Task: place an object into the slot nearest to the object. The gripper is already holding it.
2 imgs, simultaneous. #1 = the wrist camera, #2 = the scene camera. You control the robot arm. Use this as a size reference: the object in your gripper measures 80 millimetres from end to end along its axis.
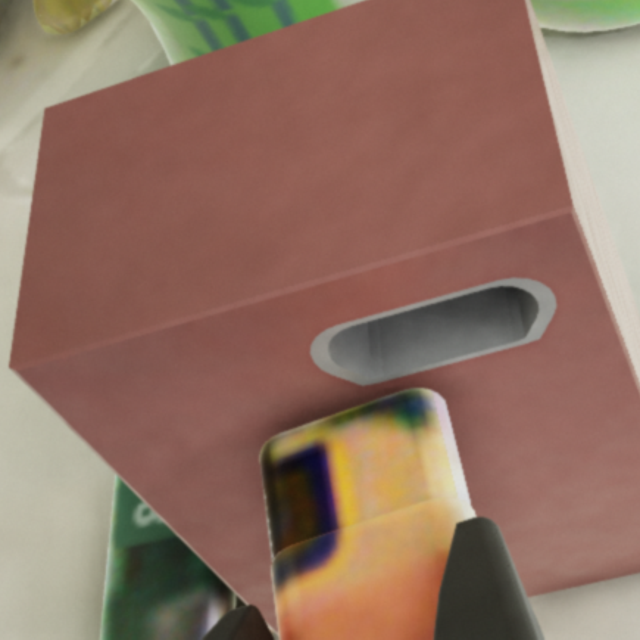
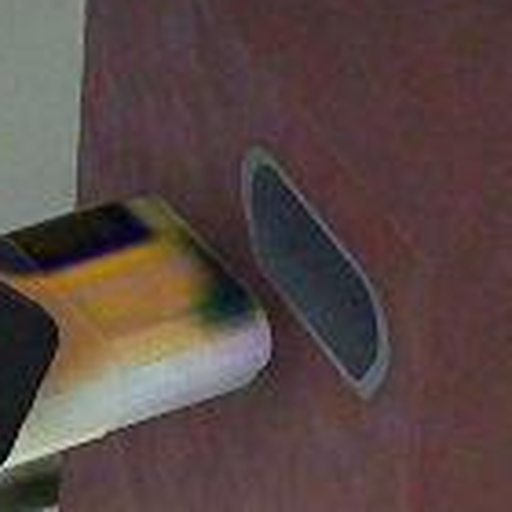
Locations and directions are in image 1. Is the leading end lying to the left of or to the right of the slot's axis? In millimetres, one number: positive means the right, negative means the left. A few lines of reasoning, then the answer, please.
Leading end at (353, 429), slot at (434, 334)
Gap along the axis ≈ 2.9 mm
Pushed straight in, it lands at (351, 407)
Its miss has a component of 89.3 px to the left
Scale that way ≈ 8.98 px/mm
Offset = 89.3 / 8.98 = 9.9 mm
So: -9.9
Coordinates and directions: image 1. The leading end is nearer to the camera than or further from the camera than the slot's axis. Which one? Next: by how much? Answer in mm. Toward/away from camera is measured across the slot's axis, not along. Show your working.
Image 1: leading end at (353, 429), slot at (434, 334)
Image 2: leading end at (206, 284), slot at (313, 273)
Let g be the gap along the axis, d the offset away from image 1's camera, and s the offset to the right in image 1
s ≈ -9.9 mm
In image 1 it looks 9.5 mm out along the axis: 0.8 g + 0.6 d + 0.03 s = 9.5
In image 2 it looks -1.2 mm across the axis (down is positive): 0.56 d + 0.83 s = -1.2
Solving: g = 2.8 mm, d = 12.5 mm
So: further, 12.5 mm
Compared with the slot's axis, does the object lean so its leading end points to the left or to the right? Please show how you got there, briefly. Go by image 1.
Leading end at (353, 429)
20 mm back along its center line: (383, 590)
If it were straight, that would be at (365, 593)
The difference has a component of 18.3 px to the right
At about 9.69 px/mm, that's 18.3 / 9.69 = 1.9 mm
Its back end leans asin(1.9 / 20) = 5° that way, so its leading end points to the left
So: left
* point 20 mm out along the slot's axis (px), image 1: (455, 498)
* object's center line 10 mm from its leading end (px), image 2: (101, 318)
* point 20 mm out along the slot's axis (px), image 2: (90, 327)
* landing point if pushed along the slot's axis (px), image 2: (238, 276)
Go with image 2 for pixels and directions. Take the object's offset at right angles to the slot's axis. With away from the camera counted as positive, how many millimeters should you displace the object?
-15.9 mm
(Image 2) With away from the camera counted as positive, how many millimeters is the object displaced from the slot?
15.9 mm
